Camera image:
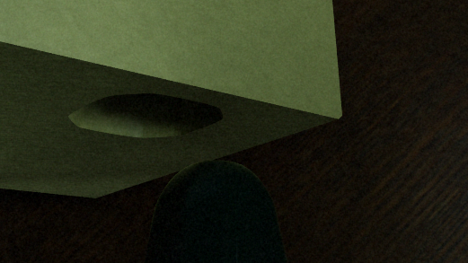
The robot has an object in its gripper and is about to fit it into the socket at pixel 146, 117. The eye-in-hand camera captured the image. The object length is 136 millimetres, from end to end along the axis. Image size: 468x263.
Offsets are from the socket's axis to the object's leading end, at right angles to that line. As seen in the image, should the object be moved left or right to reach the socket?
Left
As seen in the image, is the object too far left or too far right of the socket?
Too far right
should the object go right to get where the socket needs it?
no
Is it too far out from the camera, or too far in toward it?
Too far in toward the camera, 12.1 mm.
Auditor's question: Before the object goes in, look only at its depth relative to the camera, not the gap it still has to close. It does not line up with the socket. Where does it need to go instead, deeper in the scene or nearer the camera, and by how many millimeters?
Deeper in the scene, 12.1 mm
